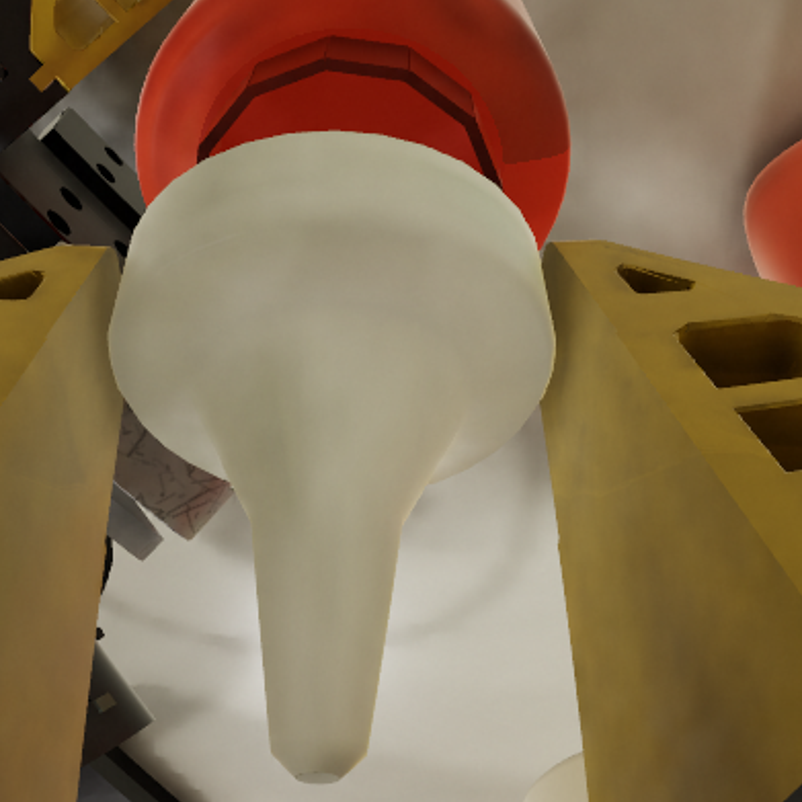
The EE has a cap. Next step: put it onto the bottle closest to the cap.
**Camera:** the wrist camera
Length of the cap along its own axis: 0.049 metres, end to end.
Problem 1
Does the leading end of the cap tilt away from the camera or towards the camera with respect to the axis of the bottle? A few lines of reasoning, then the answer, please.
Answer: Leading end at [333, 287]
30 mm back along its center line: [325, 549]
If it were straight, that would be at [305, 481]
The difference has a component of 74.7 px away from the camera
At about 9.49 px/mm, that's 74.7 / 9.49 = 7.9 mm
Its rear end leans asin(7.9 / 30) = 15° that way, so its leading end points towards the camera
Answer: towards

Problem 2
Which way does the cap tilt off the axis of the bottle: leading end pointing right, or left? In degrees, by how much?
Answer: 4 degrees left

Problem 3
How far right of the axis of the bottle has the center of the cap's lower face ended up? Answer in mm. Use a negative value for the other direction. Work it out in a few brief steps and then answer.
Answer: Leading end at [333, 287], bottle at [344, 206]
Gap along the axis ≈ 15.1 mm
Pushed straight on, it lands at [342, 221]
Its miss has a component of 0.4 px left
Scale that way ≈ 9.09 px/mm
Offset = 0.4 / 9.09 = 0.0 mm
Answer: 0.0

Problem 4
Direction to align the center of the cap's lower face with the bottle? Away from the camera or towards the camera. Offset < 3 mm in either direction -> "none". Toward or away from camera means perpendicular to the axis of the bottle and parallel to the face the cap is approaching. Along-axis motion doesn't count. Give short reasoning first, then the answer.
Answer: Leading end at [333, 287], bottle at [344, 206]
Gap along the axis ≈ 15.1 mm
Pushed straight on, it lands at [342, 221]
Its miss has a component of 15.7 px away from the camera
Scale that way ≈ 8.11 px/mm
Offset = 15.7 / 8.11 = 1.9 mm
Answer: none

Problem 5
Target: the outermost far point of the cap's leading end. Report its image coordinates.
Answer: [311, 412]

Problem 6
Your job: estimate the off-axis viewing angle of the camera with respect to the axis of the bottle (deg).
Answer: 25

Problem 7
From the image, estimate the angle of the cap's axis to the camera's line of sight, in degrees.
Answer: 45

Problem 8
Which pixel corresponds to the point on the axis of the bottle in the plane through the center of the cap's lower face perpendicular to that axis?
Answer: [336, 270]
